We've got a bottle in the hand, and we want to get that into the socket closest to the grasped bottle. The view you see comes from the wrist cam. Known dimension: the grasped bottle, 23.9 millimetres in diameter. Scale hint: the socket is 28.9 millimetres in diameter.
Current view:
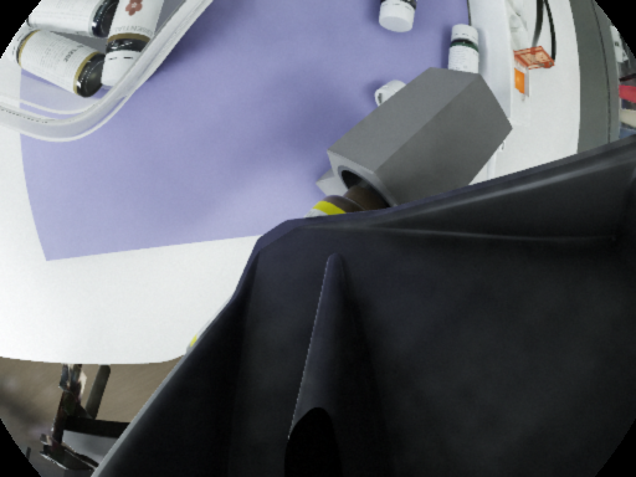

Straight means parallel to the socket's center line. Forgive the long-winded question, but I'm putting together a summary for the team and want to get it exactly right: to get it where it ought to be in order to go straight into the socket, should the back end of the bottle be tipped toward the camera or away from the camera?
Away

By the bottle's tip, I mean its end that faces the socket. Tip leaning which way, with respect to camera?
Away from the camera.

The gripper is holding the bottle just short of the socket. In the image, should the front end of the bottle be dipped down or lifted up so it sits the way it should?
down

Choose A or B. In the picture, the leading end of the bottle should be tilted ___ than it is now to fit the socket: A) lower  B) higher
A

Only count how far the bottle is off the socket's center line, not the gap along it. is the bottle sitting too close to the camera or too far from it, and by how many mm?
too close to the camera, 6.4 mm

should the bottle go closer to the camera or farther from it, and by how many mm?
farther from the camera, 6.4 mm
